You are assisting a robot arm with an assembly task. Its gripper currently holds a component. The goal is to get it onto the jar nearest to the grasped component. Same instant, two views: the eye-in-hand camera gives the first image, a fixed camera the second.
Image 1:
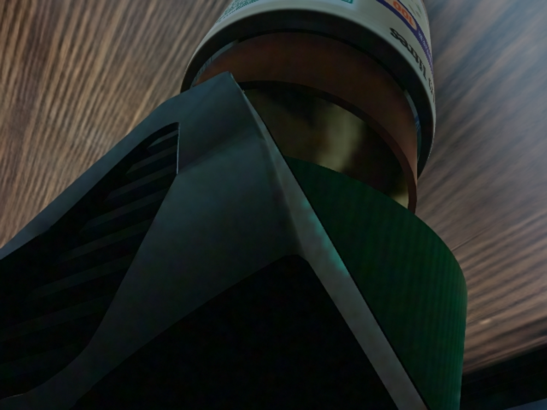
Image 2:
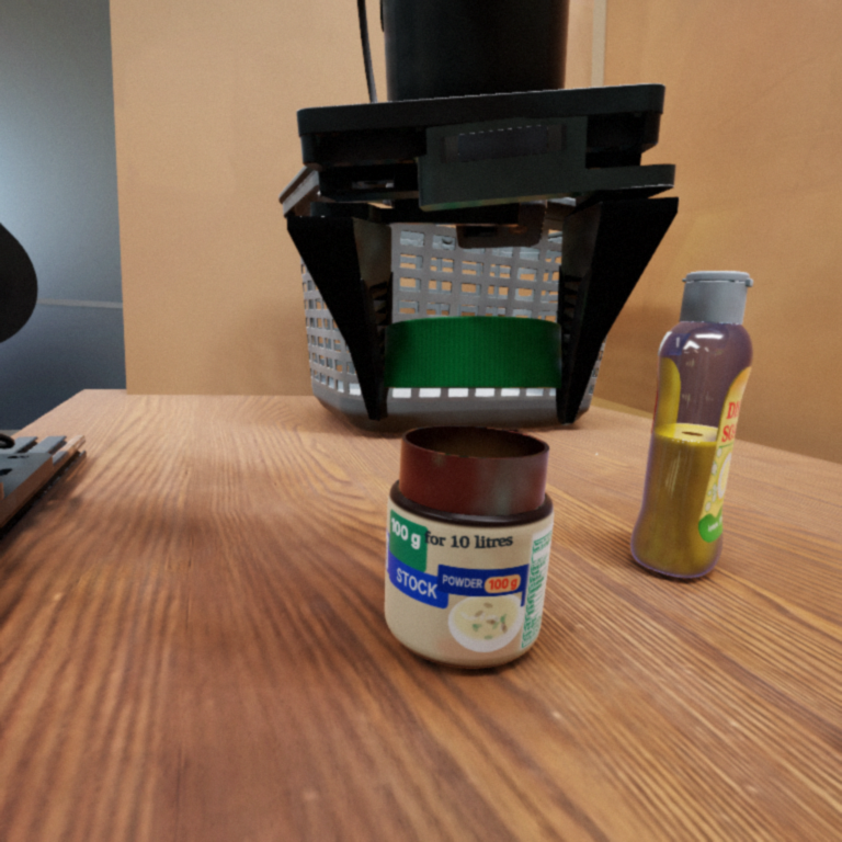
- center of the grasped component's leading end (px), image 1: (280, 276)
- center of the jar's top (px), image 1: (281, 197)
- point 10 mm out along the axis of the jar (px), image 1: (272, 229)
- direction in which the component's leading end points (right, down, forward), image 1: [0.29, -0.75, 0.60]
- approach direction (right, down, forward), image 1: [0.22, -0.69, 0.70]
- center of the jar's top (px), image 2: (474, 440)
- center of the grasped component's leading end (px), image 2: (471, 388)
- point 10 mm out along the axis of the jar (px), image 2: (476, 415)
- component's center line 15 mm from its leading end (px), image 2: (471, 349)
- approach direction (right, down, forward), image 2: [-0.05, 0.98, 0.18]
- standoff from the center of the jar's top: 21.3 mm
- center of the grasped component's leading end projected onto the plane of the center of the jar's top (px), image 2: (467, 441)
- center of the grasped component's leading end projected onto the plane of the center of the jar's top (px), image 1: (300, 202)
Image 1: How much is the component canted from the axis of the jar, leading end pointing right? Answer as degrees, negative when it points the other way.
3
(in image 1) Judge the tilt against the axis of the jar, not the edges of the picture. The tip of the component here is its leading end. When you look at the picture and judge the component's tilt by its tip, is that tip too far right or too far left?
The tip is too far right.
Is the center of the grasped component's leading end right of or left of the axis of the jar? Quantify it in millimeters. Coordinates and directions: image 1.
4.3 mm right
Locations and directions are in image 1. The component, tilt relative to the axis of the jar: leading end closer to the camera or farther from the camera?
closer
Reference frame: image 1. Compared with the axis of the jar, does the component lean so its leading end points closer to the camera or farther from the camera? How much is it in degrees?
7° closer
